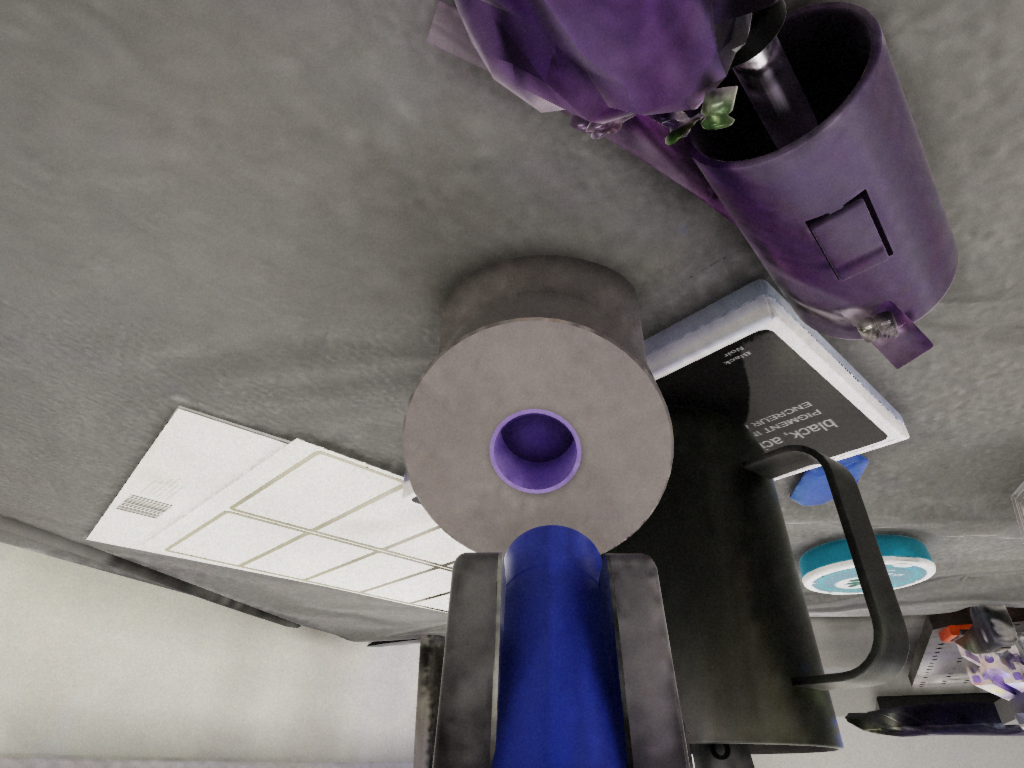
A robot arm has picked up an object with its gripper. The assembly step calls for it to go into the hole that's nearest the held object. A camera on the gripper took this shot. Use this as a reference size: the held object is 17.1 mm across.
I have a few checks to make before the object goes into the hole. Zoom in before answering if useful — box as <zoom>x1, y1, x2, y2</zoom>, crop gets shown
<zoom>380, 268, 880, 768</zoom>
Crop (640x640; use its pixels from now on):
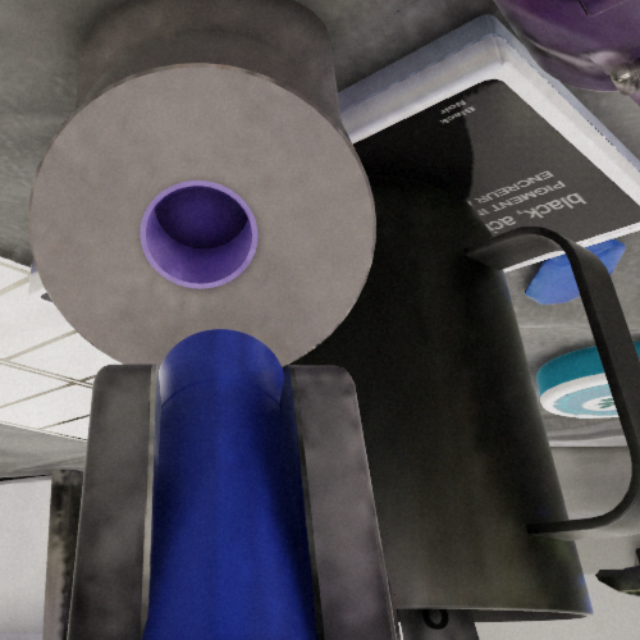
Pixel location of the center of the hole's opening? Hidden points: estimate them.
(198, 235)
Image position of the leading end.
(221, 383)
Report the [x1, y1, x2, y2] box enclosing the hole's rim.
[145, 186, 251, 283]
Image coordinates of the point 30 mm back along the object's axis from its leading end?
(224, 569)
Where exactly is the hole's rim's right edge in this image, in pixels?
(252, 240)
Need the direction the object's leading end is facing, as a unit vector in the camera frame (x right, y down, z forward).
[0.06, -0.30, 0.95]
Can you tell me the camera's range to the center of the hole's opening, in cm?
14.0 cm
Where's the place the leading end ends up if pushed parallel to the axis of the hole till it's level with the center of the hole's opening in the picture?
(225, 253)
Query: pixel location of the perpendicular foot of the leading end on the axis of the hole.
(184, 360)
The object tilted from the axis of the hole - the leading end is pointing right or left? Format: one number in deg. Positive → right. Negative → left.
-2
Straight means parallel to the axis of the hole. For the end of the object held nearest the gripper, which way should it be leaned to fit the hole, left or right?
left
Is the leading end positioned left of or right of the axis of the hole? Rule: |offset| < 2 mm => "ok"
right
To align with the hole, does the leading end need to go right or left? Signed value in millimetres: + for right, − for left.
-5.1
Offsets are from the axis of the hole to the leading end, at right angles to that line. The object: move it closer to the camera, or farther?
Closer
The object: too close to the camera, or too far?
Too far
